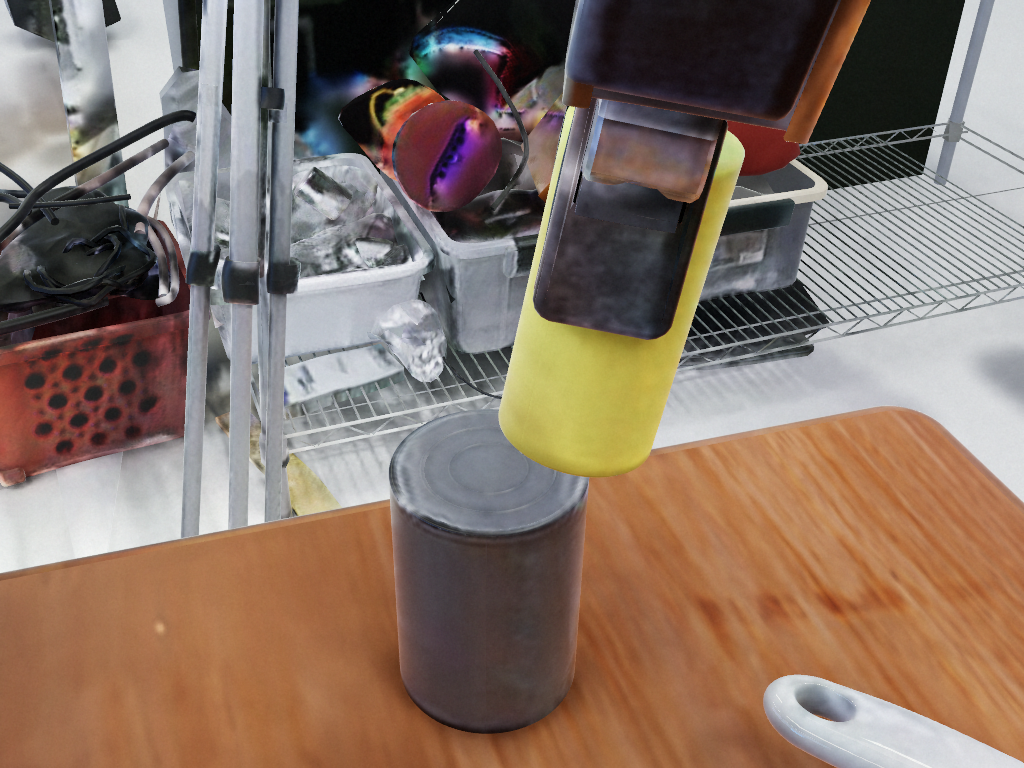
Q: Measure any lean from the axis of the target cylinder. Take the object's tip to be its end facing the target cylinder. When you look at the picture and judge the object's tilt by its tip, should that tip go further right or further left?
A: The tip should go further right.
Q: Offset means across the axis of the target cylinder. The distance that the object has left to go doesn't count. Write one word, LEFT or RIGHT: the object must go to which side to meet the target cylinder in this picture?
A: LEFT
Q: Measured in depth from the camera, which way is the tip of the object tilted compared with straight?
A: Toward the camera
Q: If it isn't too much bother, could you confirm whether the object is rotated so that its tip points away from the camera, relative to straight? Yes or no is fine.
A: No
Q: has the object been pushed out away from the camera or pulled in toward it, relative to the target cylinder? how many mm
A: pulled in toward the camera, 18.1 mm
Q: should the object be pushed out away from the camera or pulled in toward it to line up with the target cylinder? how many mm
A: pushed out away from the camera, 18.1 mm
